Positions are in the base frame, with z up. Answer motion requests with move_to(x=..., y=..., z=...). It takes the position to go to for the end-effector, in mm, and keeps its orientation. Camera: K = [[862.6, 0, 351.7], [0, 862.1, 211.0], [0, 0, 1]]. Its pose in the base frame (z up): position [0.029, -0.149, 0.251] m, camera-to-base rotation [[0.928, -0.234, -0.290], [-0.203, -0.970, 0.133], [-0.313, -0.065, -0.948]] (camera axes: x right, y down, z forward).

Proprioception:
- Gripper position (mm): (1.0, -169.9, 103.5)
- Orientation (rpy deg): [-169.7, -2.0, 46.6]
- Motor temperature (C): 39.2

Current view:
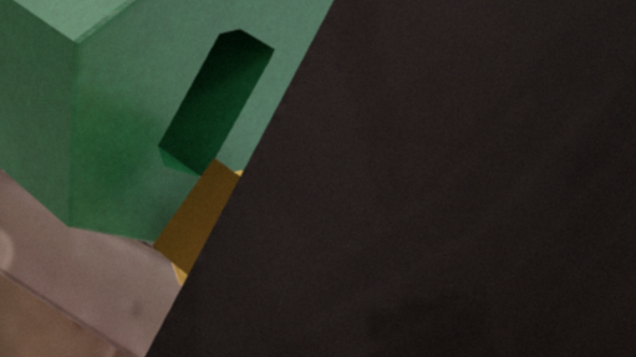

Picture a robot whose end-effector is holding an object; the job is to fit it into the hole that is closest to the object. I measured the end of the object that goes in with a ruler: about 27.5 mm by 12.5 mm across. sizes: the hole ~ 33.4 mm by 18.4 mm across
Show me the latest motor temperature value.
39.2 C
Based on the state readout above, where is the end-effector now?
(1.0, -169.9, 103.5)
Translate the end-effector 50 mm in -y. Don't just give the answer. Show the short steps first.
Now at (1.0, -169.9, 103.5)
Move by (0.0, -50.0, 0.0)
x: 1.0 + 0.0 = 1.0
y: -169.9 - 50.0 = -219.9
z: 103.5 + 0.0 = 103.5
Answer: move_to(x=1.0, y=-219.9, z=103.5)
